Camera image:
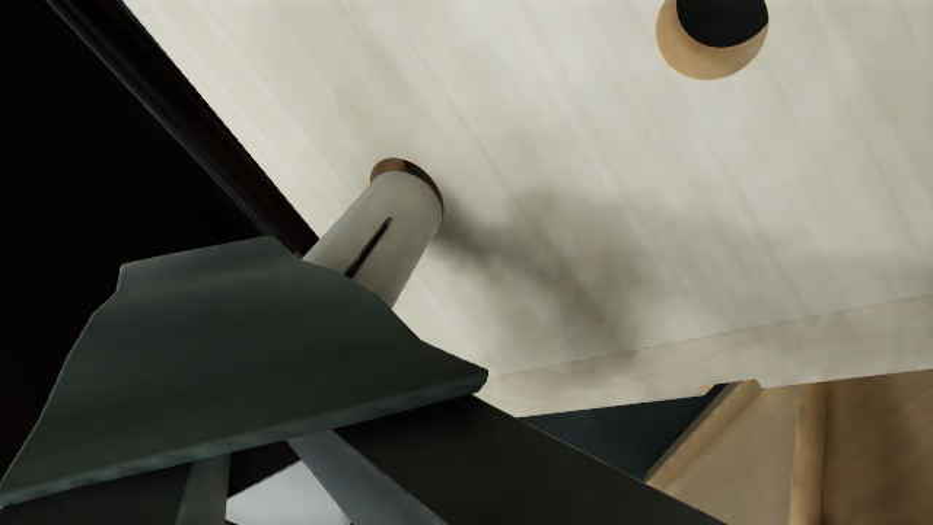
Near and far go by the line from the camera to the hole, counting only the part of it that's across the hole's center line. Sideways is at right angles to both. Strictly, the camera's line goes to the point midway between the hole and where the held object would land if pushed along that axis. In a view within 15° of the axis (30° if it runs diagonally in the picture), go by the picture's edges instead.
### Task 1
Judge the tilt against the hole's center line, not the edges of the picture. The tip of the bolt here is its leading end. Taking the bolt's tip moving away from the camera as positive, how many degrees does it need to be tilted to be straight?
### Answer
-6°
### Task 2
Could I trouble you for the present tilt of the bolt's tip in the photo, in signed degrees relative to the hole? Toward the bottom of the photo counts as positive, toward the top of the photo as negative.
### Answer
-6°
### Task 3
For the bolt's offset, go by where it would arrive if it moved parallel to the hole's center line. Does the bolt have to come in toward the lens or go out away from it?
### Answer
out
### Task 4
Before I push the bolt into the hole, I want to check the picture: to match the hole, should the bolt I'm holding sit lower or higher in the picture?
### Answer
higher
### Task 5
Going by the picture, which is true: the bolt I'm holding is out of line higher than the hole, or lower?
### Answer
lower
